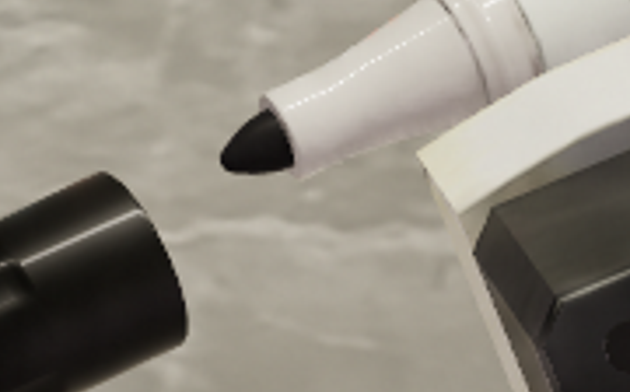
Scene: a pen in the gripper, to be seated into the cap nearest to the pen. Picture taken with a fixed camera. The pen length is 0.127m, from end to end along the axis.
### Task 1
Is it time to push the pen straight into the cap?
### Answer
No. Swing the pen's tail end 4 degrees away from the camera, pivoting on its leading end. Move the pen 0.0036 m down in the image. Then guide it straight in.
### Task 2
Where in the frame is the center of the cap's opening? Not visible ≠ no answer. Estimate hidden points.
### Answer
(140, 258)
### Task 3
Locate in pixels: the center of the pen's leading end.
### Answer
(220, 164)
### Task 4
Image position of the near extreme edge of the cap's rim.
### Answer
(162, 247)
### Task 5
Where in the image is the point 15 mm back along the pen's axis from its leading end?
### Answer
(401, 82)
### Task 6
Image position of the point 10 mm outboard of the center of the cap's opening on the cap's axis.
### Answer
(258, 201)
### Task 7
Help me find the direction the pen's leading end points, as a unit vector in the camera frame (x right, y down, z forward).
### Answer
[-0.90, 0.40, -0.16]
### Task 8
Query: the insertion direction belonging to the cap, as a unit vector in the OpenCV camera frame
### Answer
[-0.88, 0.41, -0.23]
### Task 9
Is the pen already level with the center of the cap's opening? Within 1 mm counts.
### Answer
no
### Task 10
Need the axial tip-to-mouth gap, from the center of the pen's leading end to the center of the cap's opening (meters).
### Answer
0.0084
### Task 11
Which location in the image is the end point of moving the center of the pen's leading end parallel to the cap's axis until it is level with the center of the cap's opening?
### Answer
(122, 212)
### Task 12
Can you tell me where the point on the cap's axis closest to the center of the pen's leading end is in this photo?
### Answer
(238, 210)
